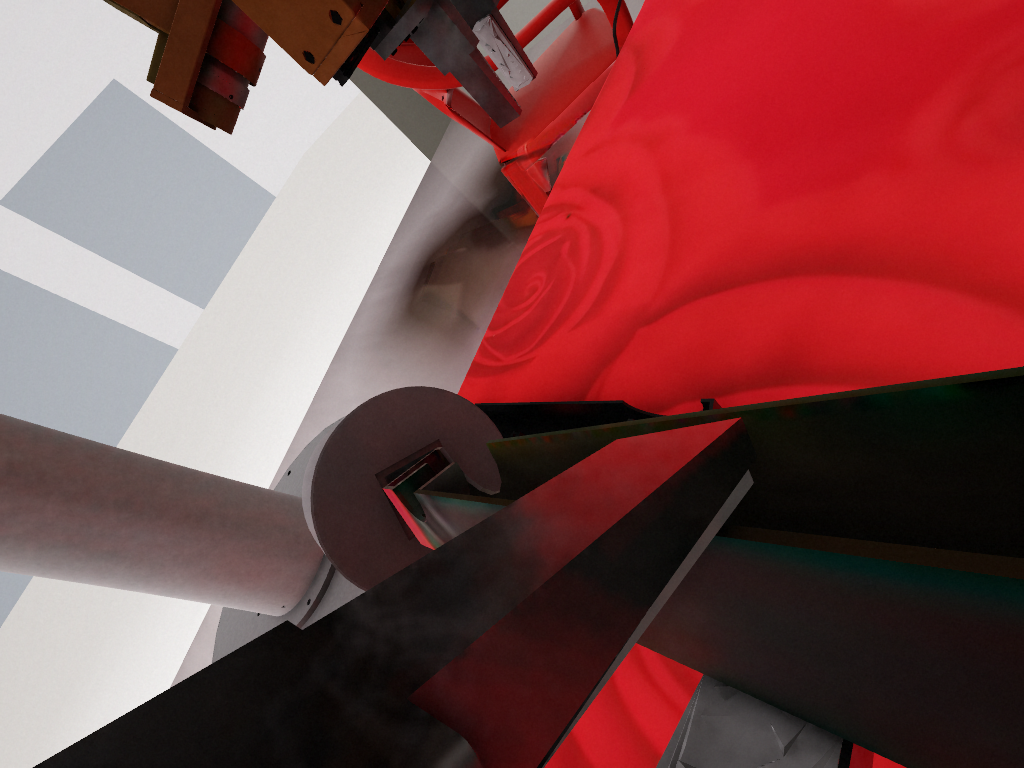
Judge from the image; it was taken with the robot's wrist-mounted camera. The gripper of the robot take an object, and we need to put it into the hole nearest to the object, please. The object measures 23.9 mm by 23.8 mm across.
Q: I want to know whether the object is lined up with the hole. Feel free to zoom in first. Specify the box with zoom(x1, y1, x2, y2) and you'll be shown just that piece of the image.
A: zoom(300, 310, 590, 600)
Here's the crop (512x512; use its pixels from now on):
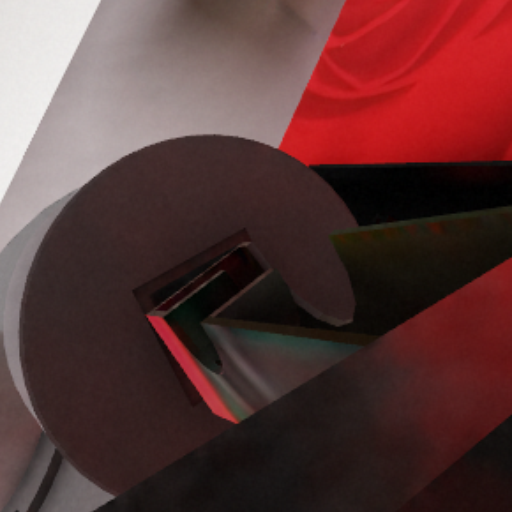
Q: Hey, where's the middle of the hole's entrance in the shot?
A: [219, 314]
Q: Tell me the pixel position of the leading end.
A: [228, 325]
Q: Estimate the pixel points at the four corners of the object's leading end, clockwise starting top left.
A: [145, 315], [242, 242], [303, 335], [213, 413]
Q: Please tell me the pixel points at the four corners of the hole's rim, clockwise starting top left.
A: [148, 295], [240, 243], [286, 332], [197, 390]
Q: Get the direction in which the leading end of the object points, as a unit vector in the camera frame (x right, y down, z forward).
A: [-0.49, 0.17, 0.86]
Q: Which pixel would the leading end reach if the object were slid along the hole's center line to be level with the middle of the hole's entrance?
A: [189, 321]
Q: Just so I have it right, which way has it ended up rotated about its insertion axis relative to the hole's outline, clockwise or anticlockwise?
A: Anticlockwise
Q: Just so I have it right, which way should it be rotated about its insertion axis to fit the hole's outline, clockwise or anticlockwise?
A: Clockwise
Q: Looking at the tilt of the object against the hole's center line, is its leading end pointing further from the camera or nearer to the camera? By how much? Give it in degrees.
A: Nearer, 1°
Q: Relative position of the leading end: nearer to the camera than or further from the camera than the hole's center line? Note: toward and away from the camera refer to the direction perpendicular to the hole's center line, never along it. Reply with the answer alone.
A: Nearer
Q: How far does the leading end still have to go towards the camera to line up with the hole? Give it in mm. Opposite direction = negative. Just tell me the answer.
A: -7.0
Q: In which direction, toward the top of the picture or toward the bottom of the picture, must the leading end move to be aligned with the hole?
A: Up
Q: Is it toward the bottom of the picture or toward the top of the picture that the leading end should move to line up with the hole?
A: Up
